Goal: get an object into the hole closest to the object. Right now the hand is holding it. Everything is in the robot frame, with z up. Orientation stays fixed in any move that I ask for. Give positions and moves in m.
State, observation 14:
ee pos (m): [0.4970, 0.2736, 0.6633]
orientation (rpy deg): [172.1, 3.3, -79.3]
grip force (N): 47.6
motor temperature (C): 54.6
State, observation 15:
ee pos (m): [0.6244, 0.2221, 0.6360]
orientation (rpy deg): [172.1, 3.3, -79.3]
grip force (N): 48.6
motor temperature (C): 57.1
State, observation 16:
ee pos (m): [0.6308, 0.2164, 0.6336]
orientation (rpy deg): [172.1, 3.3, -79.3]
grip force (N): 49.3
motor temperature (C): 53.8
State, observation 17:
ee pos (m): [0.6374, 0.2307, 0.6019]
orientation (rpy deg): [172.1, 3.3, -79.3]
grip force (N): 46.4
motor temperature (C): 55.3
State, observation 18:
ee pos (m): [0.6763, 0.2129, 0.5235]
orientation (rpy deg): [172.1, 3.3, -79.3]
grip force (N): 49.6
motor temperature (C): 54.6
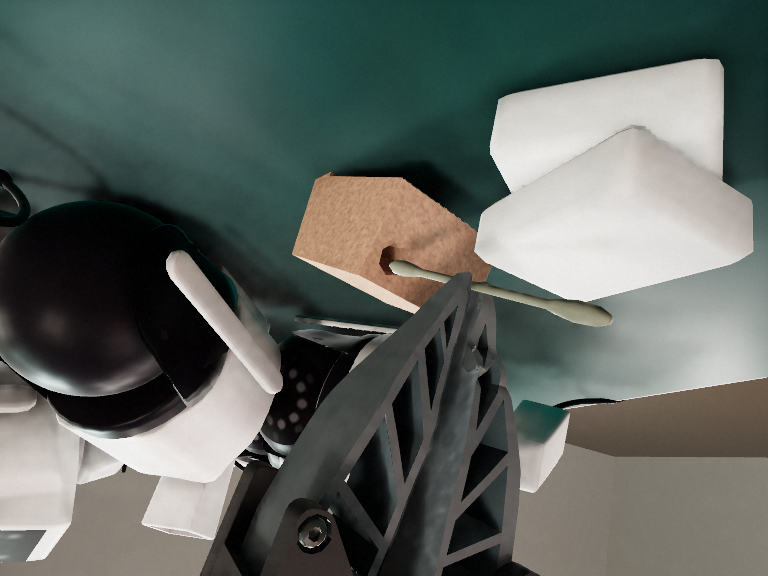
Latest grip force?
49.6 N

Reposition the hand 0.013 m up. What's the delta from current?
[0.0000, 0.0000, 0.0130]
